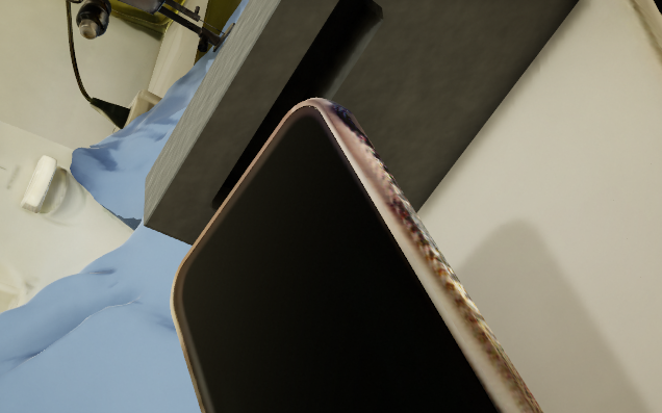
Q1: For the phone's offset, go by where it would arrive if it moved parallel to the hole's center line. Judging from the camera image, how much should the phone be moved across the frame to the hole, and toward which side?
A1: 22.2 mm toward the right
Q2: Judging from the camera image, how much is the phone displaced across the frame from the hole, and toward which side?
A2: 22.2 mm toward the left
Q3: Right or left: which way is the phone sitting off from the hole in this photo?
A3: left
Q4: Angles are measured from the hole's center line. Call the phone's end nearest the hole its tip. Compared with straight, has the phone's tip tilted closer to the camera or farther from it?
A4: Closer to the camera.
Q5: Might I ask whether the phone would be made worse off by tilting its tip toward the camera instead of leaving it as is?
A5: Yes
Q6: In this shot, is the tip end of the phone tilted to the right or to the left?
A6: It's tilted to the left.
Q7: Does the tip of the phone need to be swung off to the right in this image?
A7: Yes.
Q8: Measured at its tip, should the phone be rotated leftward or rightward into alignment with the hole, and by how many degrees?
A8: Rightward, 6°
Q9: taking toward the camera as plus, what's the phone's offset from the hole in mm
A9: -5.2 mm
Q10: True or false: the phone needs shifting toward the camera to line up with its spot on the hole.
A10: True
